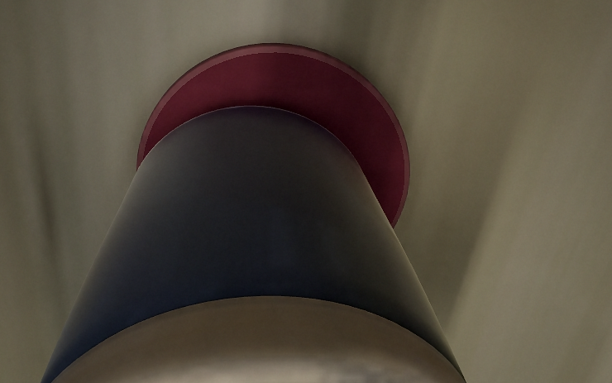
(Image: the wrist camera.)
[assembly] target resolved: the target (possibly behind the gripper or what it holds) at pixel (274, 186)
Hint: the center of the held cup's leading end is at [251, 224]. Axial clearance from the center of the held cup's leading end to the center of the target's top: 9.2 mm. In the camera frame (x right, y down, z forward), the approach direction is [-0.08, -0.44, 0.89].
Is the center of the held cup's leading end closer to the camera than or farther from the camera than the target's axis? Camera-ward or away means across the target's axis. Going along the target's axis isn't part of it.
Farther
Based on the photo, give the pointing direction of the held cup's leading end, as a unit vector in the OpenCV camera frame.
[-0.10, -0.43, 0.90]
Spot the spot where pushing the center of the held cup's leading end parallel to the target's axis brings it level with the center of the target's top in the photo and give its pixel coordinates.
[252, 211]
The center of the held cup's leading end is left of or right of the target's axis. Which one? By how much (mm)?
Left, 7.8 mm
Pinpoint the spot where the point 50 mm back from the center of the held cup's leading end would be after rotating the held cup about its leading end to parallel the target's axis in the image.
[249, 332]
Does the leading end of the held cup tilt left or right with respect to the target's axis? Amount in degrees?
Left, 1 deg
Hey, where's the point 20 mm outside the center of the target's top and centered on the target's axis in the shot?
[276, 216]
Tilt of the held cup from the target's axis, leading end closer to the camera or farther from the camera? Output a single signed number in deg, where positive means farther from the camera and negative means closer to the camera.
1
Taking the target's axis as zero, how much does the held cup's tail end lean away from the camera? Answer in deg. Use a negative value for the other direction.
-1
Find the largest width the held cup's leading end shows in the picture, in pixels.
245 px
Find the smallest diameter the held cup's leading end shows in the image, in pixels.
217 px
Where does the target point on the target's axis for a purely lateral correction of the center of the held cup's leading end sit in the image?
[275, 199]
